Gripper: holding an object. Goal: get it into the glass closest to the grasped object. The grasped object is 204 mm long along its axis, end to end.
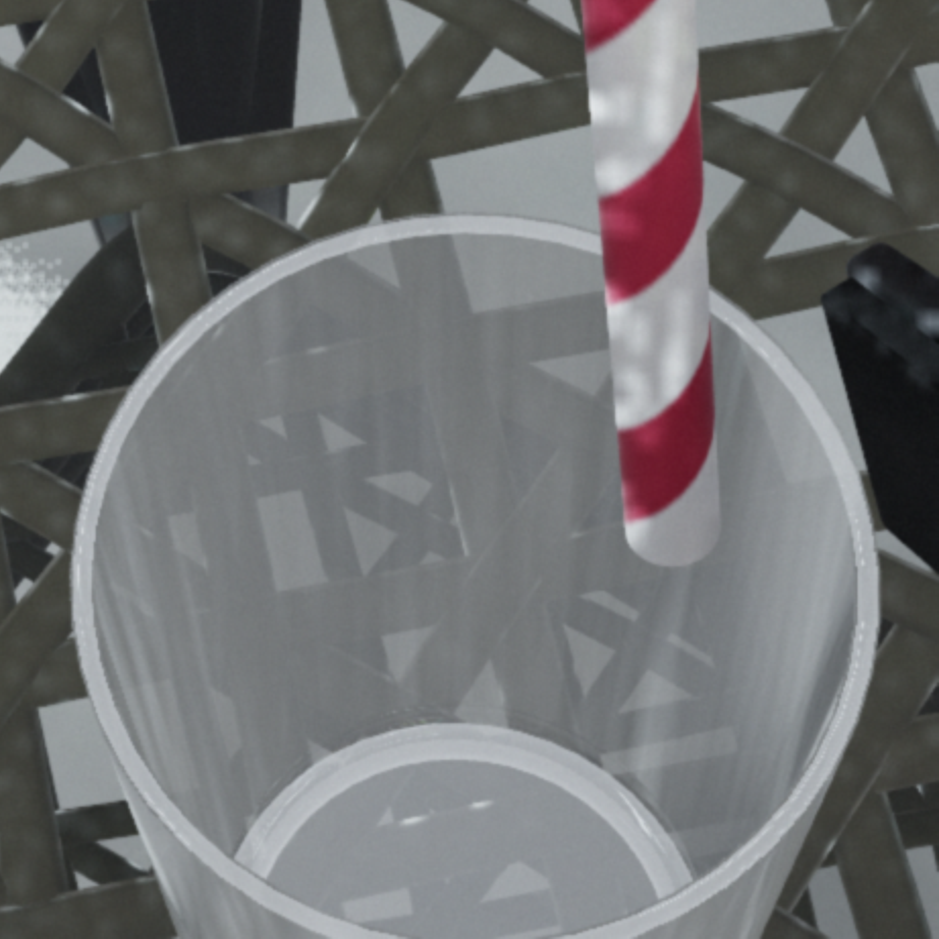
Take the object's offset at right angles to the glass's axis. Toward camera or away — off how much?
3.6 mm away from the camera.

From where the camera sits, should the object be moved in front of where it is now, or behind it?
in front

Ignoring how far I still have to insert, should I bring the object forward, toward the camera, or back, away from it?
I should bring it forward.

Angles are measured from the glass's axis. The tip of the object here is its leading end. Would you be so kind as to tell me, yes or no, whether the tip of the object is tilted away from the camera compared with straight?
No

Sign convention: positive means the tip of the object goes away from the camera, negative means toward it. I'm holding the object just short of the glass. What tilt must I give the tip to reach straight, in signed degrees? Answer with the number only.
15

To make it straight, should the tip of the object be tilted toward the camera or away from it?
The tip should be tilted 15° away from the camera.

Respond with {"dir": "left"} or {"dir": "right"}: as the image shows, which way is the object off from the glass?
{"dir": "right"}

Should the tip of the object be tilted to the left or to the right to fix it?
The tip should be tilted to the left.
